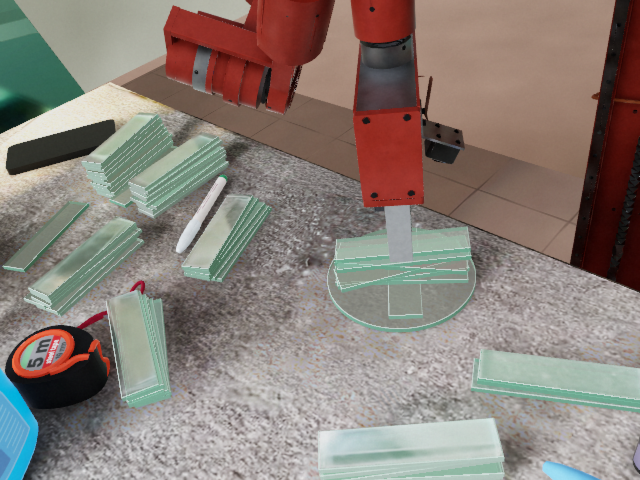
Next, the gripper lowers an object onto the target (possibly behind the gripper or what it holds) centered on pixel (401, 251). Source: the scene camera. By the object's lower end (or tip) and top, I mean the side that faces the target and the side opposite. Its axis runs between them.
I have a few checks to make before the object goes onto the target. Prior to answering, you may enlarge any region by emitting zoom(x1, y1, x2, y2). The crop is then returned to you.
zoom(230, 70, 510, 350)
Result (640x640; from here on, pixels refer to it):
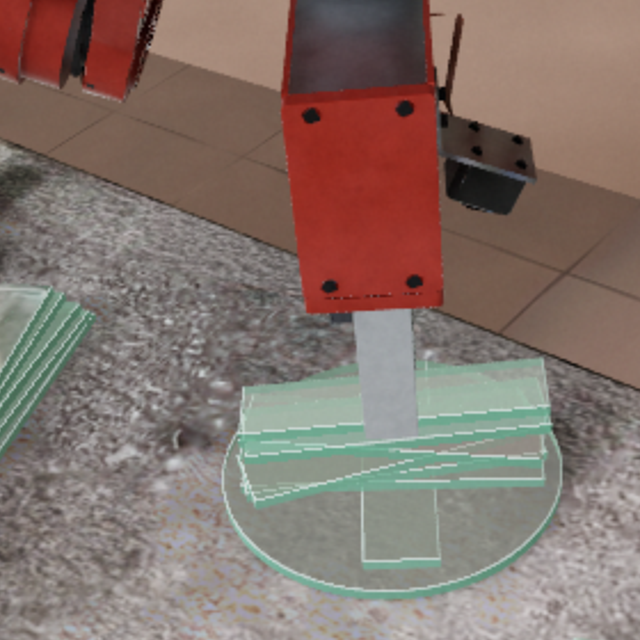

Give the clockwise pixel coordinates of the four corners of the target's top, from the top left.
[240, 408], [537, 375], [552, 424], [243, 457]

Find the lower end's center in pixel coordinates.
[391, 404]

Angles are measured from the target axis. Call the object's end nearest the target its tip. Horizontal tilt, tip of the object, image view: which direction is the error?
Right

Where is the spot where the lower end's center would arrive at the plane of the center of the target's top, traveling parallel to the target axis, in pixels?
[392, 416]

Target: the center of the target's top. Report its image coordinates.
[392, 415]

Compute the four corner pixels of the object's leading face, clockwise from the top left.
[245, 394], [543, 365], [550, 414], [240, 442]

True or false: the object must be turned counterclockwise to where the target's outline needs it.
True

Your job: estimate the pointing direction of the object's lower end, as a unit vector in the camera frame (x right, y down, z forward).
[0.20, 0.76, 0.62]
